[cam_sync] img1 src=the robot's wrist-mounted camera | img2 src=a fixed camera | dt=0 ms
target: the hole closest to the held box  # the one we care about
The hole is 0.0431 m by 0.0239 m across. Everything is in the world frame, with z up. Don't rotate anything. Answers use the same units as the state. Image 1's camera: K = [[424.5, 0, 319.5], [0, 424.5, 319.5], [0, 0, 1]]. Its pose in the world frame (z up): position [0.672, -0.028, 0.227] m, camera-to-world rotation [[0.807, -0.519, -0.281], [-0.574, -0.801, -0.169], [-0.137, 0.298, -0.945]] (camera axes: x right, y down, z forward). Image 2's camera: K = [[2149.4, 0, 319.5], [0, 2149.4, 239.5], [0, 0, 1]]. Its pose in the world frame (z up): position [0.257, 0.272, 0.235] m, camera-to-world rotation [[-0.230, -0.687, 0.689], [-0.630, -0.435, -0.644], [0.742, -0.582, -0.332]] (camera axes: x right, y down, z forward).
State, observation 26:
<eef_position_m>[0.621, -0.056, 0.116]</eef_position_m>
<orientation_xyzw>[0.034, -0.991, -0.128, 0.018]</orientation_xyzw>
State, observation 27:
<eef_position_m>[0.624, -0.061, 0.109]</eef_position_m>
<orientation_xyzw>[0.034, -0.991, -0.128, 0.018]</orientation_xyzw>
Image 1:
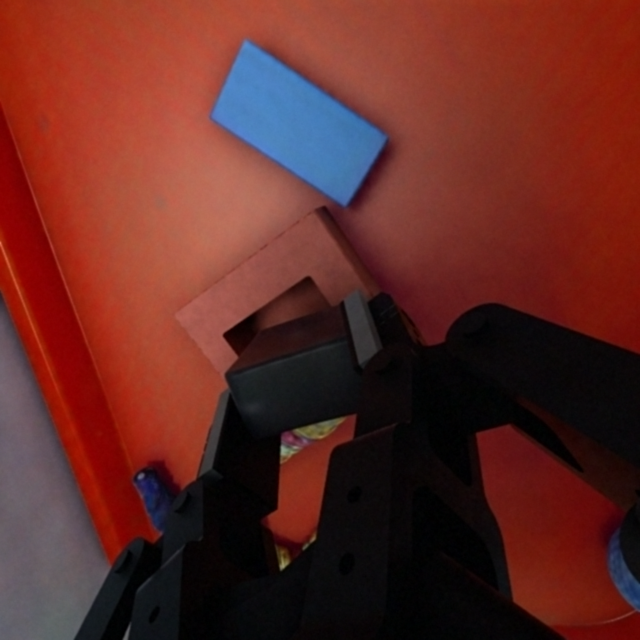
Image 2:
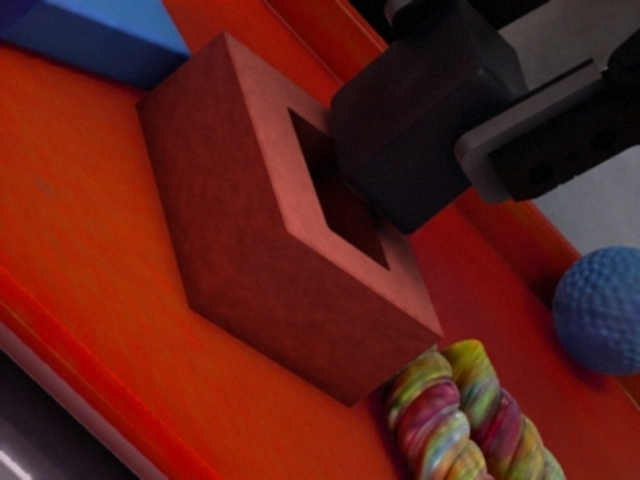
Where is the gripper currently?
[0.624, -0.061, 0.109]
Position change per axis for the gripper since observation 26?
[0.003, -0.005, -0.007]
